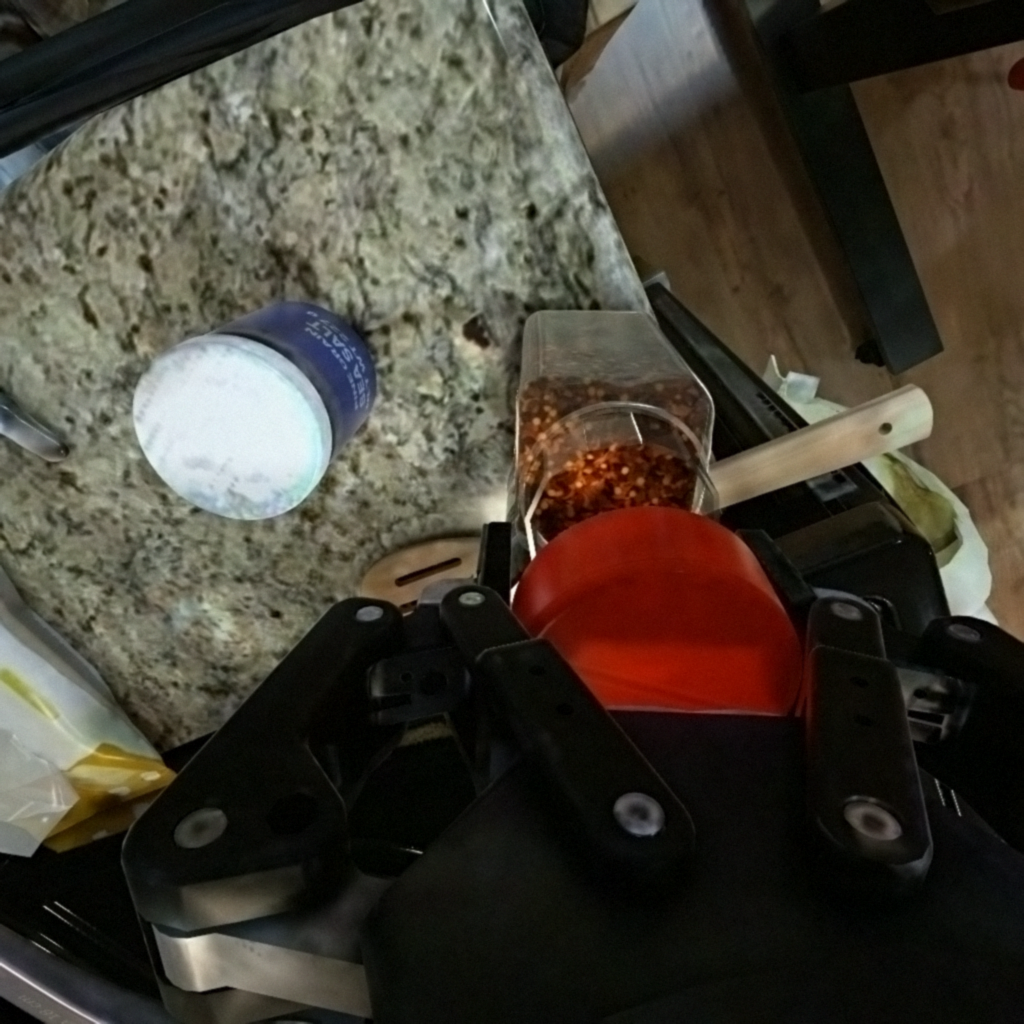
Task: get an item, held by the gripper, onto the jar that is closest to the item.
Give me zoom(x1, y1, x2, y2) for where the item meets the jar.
zoom(430, 460, 890, 920)
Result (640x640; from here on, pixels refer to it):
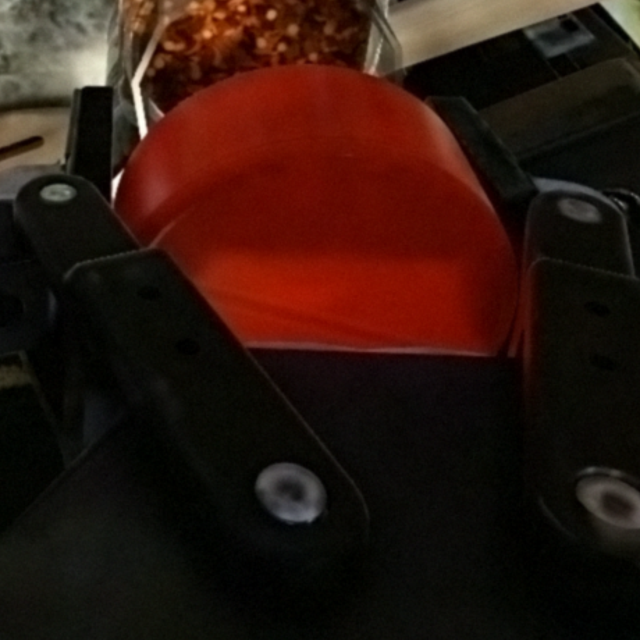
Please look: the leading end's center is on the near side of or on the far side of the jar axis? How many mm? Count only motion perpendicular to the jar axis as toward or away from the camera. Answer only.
Far side, 6.1 mm
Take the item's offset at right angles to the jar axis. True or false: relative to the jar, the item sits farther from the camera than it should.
True
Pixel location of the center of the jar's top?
x=267, y=97
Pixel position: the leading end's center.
x=288, y=220
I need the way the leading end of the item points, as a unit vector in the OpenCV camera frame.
[0.03, -0.47, 0.88]
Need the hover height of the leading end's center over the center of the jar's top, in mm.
28.3 mm
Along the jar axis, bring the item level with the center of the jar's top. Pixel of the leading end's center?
x=267, y=125
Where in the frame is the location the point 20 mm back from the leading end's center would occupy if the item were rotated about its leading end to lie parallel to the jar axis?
x=308, y=309
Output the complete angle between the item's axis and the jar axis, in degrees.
0 deg
